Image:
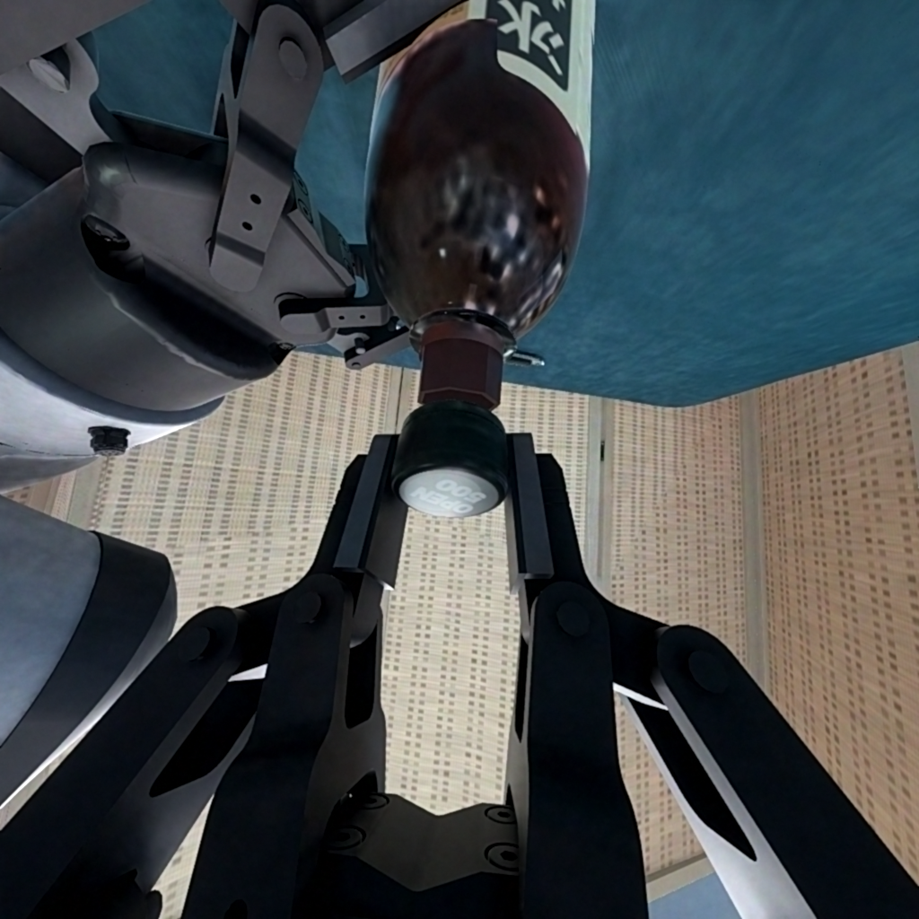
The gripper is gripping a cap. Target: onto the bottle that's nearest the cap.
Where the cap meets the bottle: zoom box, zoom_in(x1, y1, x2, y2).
zoom_in(370, 320, 560, 510)
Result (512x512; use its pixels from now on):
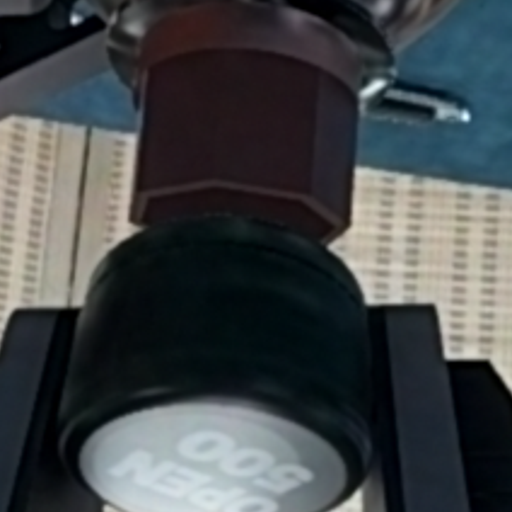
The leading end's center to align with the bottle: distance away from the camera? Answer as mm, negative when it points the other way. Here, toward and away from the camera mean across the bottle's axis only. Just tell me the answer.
0.2
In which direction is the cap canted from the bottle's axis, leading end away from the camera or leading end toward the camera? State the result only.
Away
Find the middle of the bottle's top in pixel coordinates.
(237, 224)
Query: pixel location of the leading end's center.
(226, 316)
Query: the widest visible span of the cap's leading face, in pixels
281
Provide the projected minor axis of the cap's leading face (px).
181
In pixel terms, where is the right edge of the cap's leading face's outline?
(364, 327)
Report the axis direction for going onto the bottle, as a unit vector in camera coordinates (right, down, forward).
[0.08, -0.99, 0.13]
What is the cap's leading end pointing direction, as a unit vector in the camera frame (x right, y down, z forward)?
[0.05, -0.82, 0.57]
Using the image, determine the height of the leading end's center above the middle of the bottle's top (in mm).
10.2
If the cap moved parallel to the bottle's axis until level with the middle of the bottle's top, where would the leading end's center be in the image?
(234, 224)
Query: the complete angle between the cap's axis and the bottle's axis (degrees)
27
